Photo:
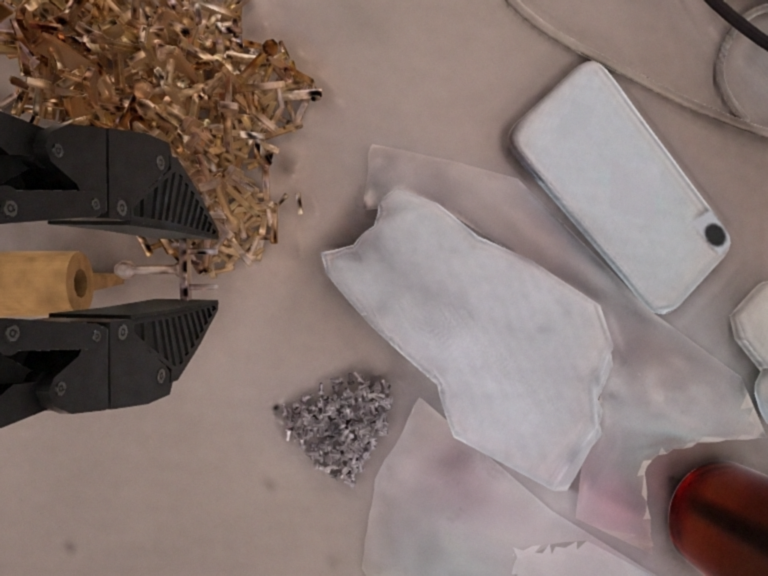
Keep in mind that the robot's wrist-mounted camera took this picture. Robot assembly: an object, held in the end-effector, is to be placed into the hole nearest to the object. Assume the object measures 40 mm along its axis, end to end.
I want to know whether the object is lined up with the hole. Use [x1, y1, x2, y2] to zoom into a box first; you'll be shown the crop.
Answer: [60, 200, 210, 350]
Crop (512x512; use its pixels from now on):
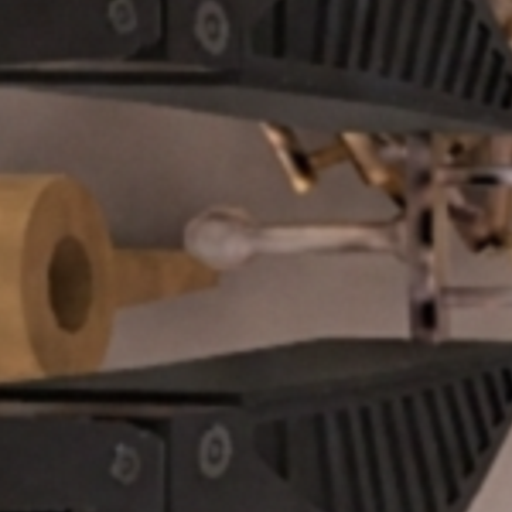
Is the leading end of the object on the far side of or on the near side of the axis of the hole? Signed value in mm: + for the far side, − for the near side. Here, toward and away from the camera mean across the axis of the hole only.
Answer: 6.0
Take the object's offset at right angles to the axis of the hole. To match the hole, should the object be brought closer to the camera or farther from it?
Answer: Closer
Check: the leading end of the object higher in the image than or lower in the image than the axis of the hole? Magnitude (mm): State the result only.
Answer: higher, 5.2 mm
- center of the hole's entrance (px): (70, 284)
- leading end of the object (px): (190, 238)
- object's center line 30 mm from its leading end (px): (453, 236)
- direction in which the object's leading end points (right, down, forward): [-0.99, 0.02, -0.17]
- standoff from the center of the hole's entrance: 10.9 mm
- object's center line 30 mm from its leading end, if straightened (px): (454, 235)
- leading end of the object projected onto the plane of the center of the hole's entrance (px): (91, 239)
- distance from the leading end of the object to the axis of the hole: 7.9 mm
